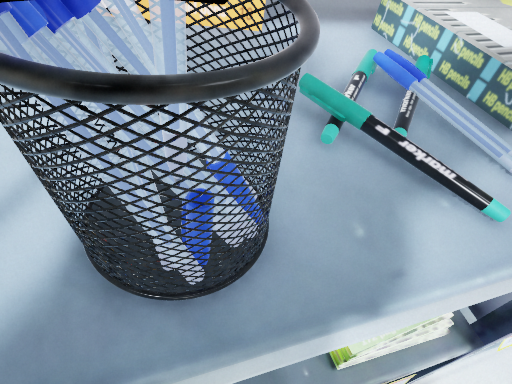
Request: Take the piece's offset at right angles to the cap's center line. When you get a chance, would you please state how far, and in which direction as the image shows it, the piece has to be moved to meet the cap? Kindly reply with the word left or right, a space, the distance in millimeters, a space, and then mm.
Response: right 7 mm

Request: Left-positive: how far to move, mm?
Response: -7 mm

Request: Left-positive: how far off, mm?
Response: 7 mm

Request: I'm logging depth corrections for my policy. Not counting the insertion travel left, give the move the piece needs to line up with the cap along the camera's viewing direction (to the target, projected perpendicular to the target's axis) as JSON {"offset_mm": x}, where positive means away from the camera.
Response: {"offset_mm": -3}

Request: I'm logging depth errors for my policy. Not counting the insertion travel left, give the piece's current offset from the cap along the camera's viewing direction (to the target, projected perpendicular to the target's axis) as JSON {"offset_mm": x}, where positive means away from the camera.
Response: {"offset_mm": 3}

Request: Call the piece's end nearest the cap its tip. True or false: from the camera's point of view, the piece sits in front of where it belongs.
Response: False
